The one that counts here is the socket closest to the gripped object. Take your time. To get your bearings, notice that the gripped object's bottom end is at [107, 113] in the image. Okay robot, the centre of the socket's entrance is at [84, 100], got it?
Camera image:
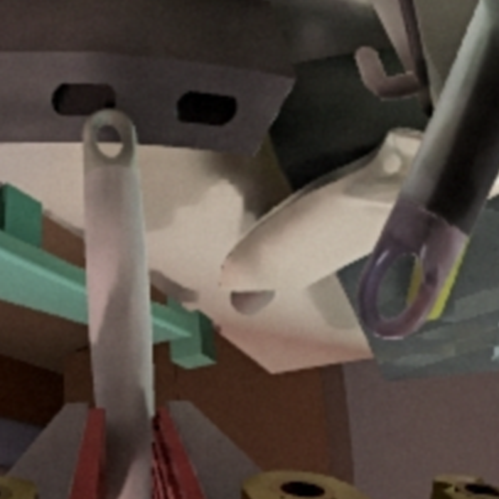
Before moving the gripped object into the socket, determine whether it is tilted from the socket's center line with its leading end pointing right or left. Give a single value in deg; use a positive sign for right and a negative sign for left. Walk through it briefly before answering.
Leading end at [107, 113]
50 mm back along its center line: [117, 268]
If it were straight, that would be at [113, 267]
The difference has a component of 3.5 px right
At about 4.49 px/mm, that's 3.5 / 4.49 = 0.8 mm
Its back end leans asin(0.8 / 50) = 1° that way, so its leading end points left
Answer: -1

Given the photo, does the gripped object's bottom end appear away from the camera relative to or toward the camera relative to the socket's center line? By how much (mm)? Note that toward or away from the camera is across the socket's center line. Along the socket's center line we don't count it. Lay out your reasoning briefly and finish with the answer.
Leading end at [107, 113], socket at [84, 100]
Gap along the axis ≈ 2.0 mm
Pushed straight in, it lands at [107, 108]
Its miss has a component of 8.7 px away from the camera
Scale that way ≈ 2.52 px/mm
Offset = 8.7 / 2.52 = 3.5 mm
Answer: away, 3.5 mm

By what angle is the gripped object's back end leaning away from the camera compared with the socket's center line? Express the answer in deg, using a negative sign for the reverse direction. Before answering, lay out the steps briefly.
If it were straight, the gripped object would be seen about 45° from end-on
It's seen about 45° from end-on
Its back end leans 45 - 45 = 0°
Answer: 0

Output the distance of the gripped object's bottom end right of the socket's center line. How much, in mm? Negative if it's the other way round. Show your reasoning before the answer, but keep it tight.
Leading end at [107, 113], socket at [84, 100]
Gap along the axis ≈ 2.0 mm
Pushed straight in, it lands at [107, 108]
Its miss has a component of 22.9 px right
Scale that way ≈ 3.88 px/mm
Offset = 22.9 / 3.88 = 5.9 mm
Answer: 5.9
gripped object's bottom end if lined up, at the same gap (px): [84, 105]
